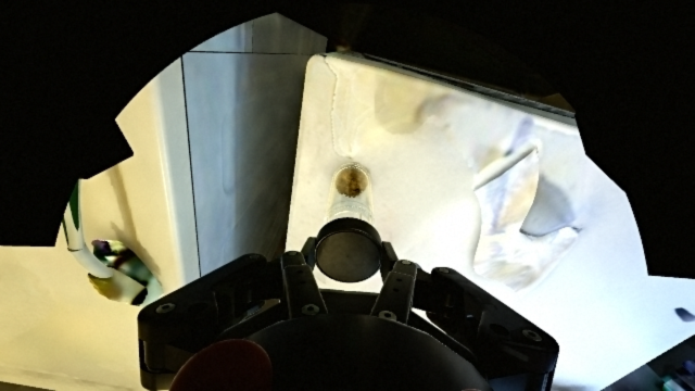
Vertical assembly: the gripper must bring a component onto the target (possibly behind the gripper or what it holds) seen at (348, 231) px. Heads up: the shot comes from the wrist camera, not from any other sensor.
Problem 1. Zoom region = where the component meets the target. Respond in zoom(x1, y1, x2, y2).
zoom(260, 150, 410, 300)
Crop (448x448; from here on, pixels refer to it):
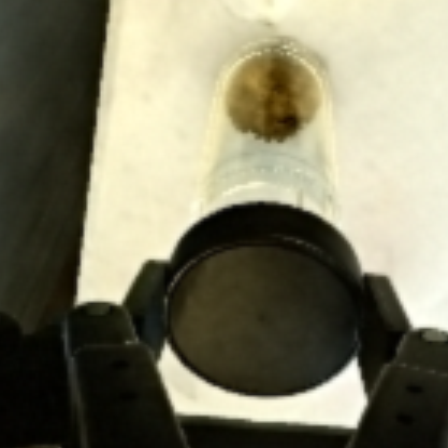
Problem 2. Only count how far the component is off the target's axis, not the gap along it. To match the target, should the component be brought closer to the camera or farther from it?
Farther
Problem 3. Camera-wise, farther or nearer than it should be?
Nearer
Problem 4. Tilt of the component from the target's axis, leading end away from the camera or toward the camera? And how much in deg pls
Away, 3°
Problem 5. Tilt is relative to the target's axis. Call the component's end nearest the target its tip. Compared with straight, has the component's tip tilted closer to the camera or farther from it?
Farther from the camera.
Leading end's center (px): (264, 284)
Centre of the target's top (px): (264, 242)
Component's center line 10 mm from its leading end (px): (263, 310)
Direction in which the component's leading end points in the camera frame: [0.04, -0.45, 0.89]
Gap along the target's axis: 32 mm
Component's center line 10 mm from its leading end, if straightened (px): (262, 312)
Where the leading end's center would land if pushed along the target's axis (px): (270, 211)
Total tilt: 3°
